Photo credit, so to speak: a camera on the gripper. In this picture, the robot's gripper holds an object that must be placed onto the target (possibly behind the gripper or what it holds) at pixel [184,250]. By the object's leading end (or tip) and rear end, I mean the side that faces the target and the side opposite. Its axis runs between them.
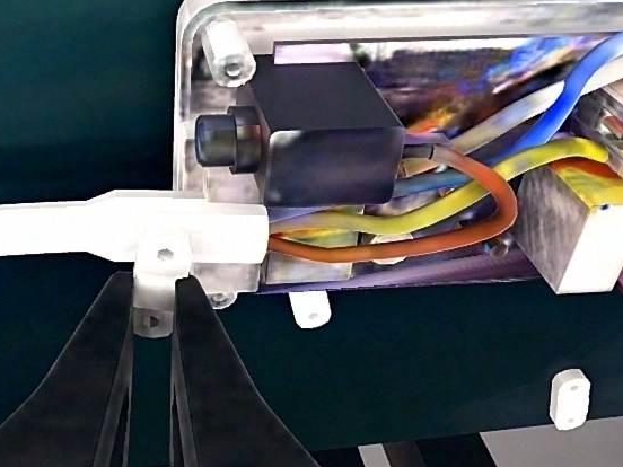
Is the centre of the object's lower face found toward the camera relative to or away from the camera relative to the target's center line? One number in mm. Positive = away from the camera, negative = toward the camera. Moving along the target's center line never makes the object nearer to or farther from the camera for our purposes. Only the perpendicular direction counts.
-2.5
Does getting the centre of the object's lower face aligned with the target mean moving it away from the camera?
yes
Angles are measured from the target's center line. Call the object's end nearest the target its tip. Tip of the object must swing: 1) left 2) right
1
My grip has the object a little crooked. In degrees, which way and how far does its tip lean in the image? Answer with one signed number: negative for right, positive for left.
-6°
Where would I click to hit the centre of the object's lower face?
[158, 275]
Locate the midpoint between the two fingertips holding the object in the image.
[153, 303]
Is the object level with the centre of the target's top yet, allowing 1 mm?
no
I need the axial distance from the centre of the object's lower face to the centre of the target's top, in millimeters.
7.2 mm
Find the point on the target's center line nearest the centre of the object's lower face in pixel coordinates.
[189, 282]
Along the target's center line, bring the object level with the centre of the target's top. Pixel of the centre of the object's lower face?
[154, 242]
